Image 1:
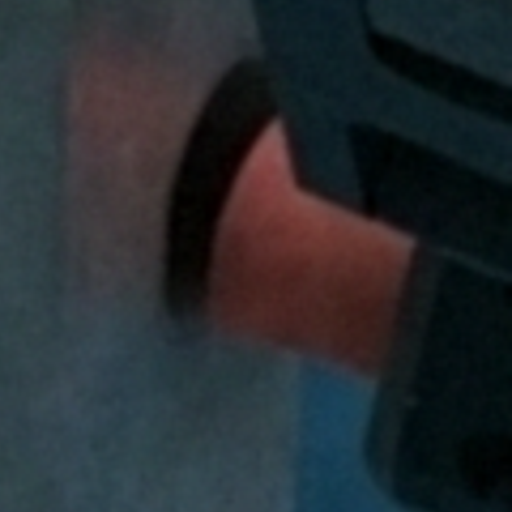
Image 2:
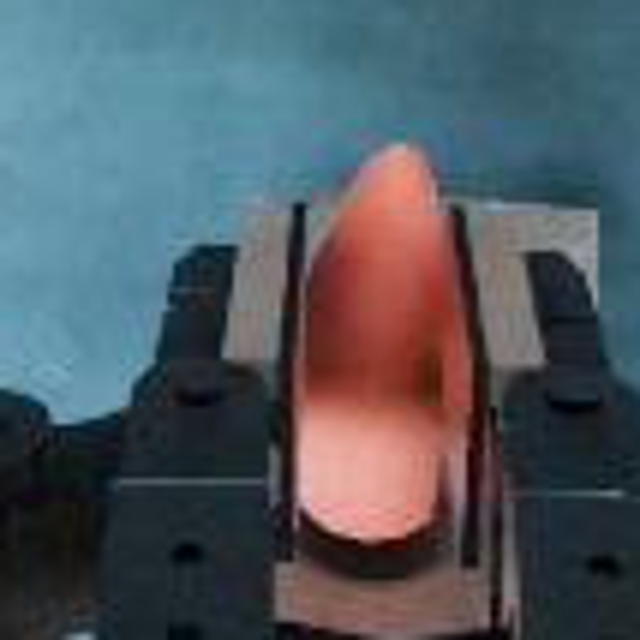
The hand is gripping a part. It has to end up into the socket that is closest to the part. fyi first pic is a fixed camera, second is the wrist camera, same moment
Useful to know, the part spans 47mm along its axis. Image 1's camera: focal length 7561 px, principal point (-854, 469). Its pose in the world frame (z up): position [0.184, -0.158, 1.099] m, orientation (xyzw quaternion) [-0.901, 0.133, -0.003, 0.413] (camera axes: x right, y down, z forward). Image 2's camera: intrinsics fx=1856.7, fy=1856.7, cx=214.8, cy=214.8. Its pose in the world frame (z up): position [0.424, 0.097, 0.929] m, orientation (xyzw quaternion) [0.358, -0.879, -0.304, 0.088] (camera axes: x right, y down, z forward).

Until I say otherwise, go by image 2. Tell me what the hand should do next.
Swing the part's back end 3 degrees closer to the camera, pivoting on its leading end. Shift the part 2.1 mm closer to the camera. Then slide it straight in.
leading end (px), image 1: (260, 221)
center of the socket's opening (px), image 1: (224, 187)
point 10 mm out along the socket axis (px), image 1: (365, 227)
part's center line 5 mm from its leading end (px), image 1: (329, 246)
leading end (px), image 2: (368, 492)
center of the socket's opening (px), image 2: (368, 521)
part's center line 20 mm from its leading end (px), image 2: (377, 353)
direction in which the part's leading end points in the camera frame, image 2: [0.00, 0.83, 0.55]
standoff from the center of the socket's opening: 2.6 mm
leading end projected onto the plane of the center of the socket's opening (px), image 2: (368, 508)
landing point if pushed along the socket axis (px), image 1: (224, 211)
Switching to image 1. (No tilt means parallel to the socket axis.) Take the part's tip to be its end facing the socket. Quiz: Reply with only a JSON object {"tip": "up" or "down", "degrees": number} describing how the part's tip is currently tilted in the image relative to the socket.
{"tip": "up", "degrees": 3}
